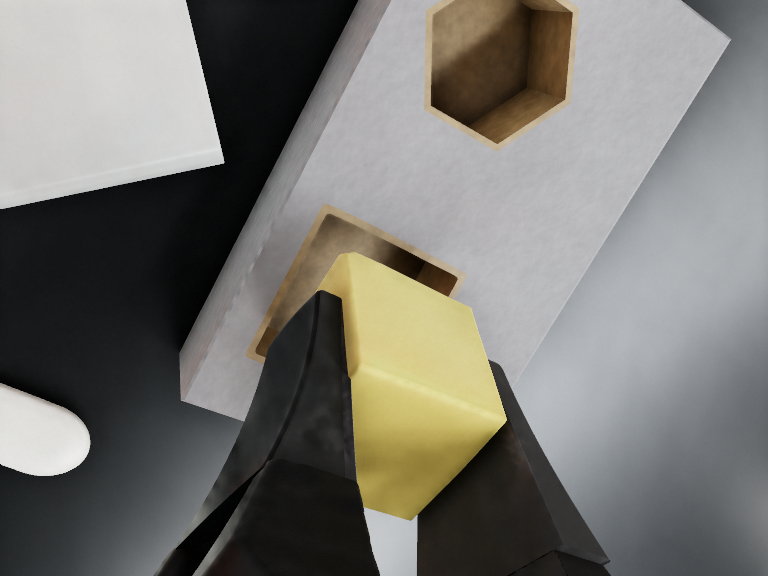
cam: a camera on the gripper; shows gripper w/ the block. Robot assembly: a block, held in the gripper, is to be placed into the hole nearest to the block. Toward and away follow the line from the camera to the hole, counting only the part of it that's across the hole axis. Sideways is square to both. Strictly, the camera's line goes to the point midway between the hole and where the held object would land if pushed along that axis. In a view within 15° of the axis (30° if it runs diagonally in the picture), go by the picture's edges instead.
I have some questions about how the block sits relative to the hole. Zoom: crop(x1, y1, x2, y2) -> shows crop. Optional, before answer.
crop(150, 136, 590, 576)
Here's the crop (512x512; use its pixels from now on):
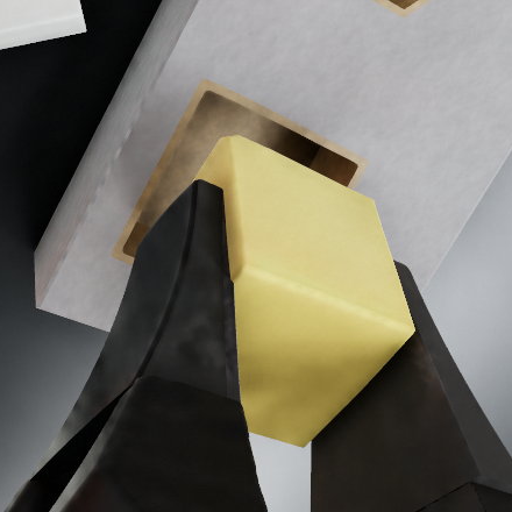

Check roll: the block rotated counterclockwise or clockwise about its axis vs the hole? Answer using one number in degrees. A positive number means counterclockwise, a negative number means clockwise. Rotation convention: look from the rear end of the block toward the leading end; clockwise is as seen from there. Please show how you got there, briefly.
Across its leading end, its midline runs from (178, 196) to (327, 257)
Matched to the hole, that would run from (179, 196) to (327, 257)
So it's rolled about 0°
=> 0

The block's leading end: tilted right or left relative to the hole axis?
right

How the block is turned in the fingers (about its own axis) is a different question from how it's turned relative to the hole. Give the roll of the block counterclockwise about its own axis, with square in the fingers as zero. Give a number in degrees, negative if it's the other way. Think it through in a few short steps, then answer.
Across its leading end, its midline runs from (178, 196) to (327, 257)
Square in the fingers, that would run from (179, 194) to (326, 258)
So it's rolled about 1° counterclockwise
=> +1

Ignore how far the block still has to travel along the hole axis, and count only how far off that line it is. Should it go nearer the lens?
No

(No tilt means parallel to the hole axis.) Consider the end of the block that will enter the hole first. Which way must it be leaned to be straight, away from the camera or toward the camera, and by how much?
Away from the camera, 10°

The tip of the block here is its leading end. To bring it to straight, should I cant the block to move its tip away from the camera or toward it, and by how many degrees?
Tip away from the camera, 10°

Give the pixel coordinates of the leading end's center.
(256, 227)

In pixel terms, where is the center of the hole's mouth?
(242, 208)

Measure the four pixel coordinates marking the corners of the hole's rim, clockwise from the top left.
(206, 88), (362, 162), (273, 314), (117, 255)

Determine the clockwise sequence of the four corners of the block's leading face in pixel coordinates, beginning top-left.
(226, 127), (378, 197), (281, 312), (136, 258)

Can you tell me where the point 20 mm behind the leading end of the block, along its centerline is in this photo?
(267, 299)

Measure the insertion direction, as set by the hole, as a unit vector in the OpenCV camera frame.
[-0.26, -0.37, 0.89]

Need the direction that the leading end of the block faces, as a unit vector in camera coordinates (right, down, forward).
[-0.12, -0.59, 0.80]

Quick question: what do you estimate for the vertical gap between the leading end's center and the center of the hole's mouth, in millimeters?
11.9

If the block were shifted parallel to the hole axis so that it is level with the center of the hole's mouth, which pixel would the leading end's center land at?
(242, 204)

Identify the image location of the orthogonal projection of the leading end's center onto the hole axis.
(256, 232)
